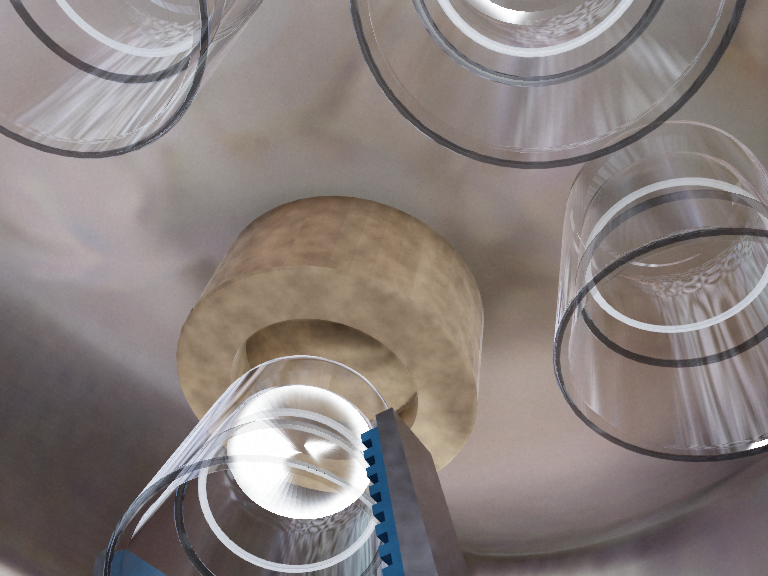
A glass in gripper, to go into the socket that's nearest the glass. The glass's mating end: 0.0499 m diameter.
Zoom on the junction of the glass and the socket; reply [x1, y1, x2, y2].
[160, 186, 550, 576]
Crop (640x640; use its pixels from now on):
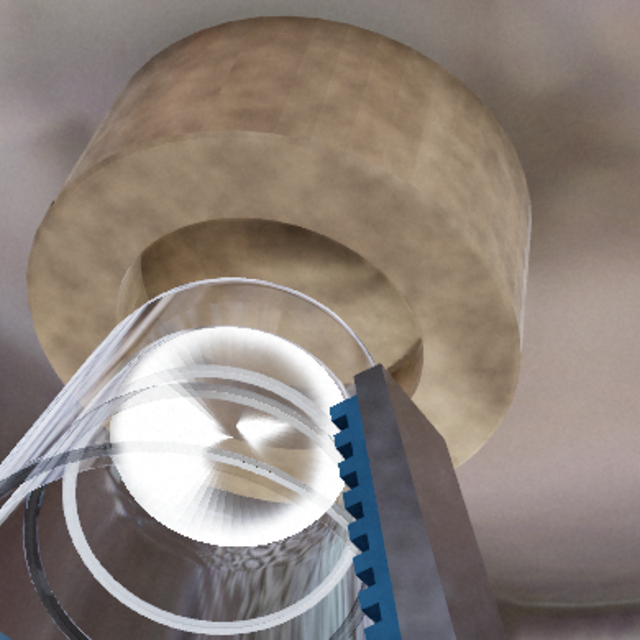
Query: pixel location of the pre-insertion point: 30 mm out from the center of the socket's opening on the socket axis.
[221, 486]
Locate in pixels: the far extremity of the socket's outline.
[236, 439]
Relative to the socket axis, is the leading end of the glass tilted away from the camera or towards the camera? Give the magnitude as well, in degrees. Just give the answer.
away, 20°
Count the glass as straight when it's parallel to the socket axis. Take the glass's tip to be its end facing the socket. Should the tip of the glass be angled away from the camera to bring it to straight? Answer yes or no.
no
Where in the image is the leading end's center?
[239, 413]
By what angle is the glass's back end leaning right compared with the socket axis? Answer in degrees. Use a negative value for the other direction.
+1
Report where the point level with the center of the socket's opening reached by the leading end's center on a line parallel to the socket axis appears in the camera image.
[257, 357]
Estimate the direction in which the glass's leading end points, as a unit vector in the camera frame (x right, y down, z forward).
[0.03, -0.28, 0.96]
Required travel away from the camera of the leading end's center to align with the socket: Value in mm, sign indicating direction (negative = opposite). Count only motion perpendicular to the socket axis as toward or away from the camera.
-4.3
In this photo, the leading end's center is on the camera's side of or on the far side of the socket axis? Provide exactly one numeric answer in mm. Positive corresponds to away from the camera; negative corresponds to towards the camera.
+4.3
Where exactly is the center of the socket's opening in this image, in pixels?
[267, 342]
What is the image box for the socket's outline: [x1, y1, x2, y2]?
[116, 218, 423, 449]
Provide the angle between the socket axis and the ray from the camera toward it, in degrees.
46°
